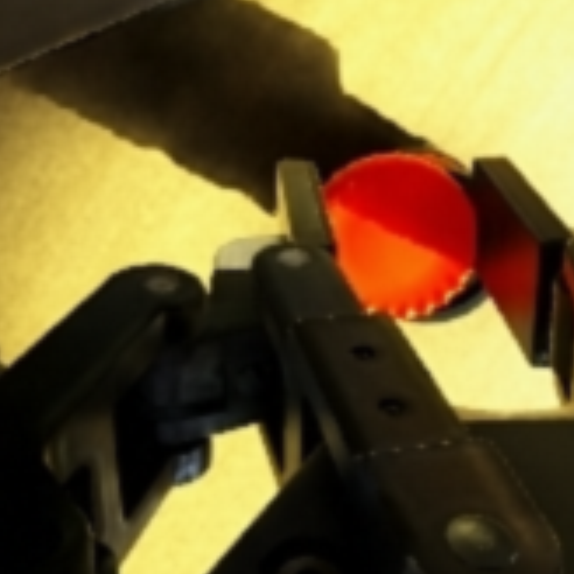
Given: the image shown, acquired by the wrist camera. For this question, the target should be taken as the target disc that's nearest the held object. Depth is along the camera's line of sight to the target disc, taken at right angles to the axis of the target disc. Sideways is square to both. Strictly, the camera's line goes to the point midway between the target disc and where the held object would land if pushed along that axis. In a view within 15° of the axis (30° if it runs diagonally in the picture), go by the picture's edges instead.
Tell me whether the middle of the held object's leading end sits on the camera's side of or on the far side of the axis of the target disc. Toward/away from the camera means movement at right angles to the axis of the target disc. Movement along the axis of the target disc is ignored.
camera's side

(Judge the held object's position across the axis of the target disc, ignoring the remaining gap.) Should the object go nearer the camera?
No

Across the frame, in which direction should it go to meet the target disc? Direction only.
right

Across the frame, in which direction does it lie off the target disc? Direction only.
left

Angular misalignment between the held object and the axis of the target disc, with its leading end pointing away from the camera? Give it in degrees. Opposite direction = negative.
-3

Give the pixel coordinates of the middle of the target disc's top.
(430, 248)

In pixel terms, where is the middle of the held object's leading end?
(388, 231)

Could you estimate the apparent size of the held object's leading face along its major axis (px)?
167

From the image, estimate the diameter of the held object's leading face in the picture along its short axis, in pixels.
154

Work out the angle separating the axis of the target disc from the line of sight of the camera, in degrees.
24

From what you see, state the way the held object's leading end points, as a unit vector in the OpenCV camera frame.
[-0.01, -0.21, 0.98]

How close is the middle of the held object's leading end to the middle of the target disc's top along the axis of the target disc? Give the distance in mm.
2.6 mm

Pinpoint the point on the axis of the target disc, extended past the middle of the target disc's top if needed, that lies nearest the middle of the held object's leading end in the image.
(433, 253)

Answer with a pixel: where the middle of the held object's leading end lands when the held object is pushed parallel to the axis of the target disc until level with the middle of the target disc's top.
(386, 226)

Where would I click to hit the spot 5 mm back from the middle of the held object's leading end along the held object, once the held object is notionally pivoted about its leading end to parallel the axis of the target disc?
(392, 240)

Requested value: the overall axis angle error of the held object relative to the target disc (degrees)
3
